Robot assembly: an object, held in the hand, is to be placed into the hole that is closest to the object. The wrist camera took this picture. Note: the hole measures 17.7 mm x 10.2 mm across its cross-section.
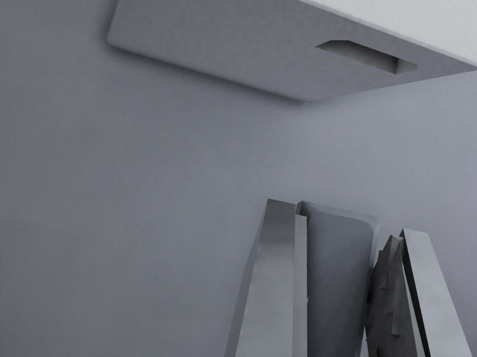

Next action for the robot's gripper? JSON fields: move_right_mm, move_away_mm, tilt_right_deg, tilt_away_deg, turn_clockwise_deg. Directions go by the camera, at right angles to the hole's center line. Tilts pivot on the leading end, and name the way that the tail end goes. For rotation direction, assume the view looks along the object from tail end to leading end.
{"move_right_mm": -0.3, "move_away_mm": -1.7, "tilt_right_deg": -1, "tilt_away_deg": 8, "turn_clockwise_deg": 14}

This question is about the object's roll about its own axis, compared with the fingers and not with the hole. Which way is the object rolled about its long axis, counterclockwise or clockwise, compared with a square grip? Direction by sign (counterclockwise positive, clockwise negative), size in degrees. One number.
1.1

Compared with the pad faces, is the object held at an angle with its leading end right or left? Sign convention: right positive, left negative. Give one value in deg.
0.0

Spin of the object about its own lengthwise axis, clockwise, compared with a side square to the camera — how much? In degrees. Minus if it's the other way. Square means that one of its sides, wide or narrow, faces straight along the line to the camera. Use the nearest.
12.8
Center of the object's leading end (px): (340, 209)
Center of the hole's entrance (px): (369, 57)
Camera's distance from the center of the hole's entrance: 10.4 cm
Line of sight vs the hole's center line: 74.7 degrees
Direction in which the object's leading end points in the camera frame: [0.17, -0.93, 0.34]
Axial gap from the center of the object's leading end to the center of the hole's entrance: 27 mm
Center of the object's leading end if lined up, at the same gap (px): (338, 209)
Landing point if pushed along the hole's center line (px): (370, 59)
